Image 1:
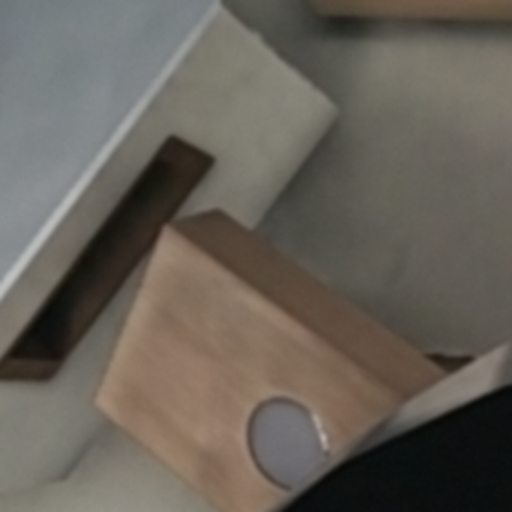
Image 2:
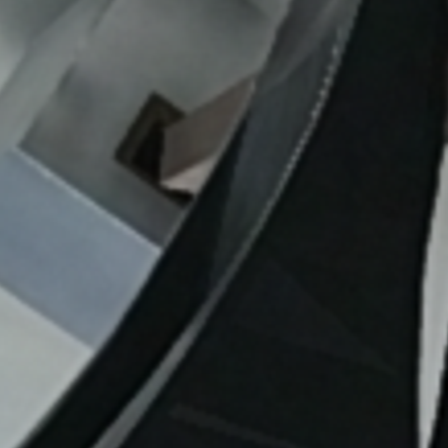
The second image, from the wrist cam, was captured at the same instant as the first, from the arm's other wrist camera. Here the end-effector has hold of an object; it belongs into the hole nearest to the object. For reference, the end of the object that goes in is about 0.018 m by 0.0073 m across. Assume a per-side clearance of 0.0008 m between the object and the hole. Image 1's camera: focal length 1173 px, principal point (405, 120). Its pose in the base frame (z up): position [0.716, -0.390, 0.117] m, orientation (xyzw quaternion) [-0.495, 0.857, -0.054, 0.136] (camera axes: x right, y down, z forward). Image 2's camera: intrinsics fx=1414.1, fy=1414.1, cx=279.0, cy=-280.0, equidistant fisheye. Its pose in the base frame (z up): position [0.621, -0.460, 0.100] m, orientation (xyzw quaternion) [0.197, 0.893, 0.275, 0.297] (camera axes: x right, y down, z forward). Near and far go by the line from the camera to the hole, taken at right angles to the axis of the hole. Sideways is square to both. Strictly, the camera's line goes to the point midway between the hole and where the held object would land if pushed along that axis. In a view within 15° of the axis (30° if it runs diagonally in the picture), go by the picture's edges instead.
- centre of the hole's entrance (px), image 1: (107, 263)
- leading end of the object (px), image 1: (154, 304)
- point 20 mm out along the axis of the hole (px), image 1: (289, 413)
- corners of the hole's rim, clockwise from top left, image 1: (158, 157), (198, 176), (60, 360), (7, 358)
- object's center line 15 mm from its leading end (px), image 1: (293, 411)
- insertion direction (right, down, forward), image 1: [-0.78, -0.56, 0.28]
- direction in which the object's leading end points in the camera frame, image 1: [-0.79, -0.50, 0.35]
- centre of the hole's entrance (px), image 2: (210, 179)
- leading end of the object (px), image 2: (230, 169)
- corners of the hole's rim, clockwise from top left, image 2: (163, 105), (287, 194), (257, 251), (129, 161)
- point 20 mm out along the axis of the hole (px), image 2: (287, 139)
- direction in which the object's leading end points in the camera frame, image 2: [-0.40, 0.46, 0.79]
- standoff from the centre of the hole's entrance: 5.5 mm
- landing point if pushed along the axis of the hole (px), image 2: (211, 179)
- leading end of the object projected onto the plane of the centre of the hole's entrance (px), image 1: (106, 264)

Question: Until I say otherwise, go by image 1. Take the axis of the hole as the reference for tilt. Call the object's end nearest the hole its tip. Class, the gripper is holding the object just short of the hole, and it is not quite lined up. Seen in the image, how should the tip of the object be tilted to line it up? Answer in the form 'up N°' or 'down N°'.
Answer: up 2°

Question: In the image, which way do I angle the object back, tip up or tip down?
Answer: Tip up

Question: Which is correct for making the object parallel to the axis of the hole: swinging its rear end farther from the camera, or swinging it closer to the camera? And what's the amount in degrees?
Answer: farther, 5°

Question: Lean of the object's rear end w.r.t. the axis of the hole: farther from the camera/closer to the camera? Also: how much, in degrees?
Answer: closer, 5°

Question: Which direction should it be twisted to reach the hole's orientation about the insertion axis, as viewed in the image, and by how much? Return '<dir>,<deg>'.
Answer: clockwise,25

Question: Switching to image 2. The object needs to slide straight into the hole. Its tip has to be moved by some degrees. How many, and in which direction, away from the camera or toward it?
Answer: 5 degrees, toward the camera.

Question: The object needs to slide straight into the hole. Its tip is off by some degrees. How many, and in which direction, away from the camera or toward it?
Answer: 5 degrees, away from the camera.
